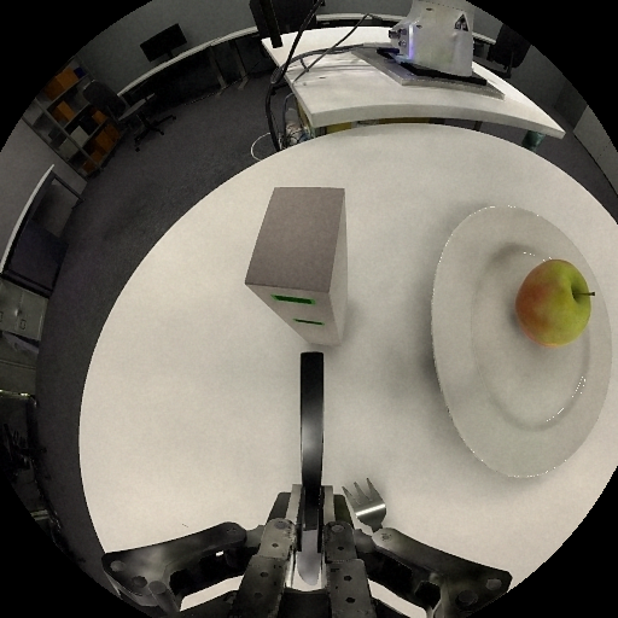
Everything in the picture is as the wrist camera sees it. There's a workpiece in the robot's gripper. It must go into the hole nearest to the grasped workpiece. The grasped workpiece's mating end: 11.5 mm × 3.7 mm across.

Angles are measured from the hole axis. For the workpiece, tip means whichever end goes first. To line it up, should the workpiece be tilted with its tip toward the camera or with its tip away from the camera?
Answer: Tilt it 11.3° with its tip away from the camera.
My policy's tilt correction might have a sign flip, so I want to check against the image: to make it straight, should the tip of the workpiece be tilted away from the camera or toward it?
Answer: The tip should be tilted away from the camera.
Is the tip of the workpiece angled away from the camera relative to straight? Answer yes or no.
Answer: no
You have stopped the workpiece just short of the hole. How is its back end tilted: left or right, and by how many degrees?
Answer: Right, 9.7°
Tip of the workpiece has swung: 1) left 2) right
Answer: 1
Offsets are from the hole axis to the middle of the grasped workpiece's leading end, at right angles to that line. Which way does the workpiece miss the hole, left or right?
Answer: right
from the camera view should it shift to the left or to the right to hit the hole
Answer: to the left
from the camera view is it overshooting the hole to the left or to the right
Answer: to the right
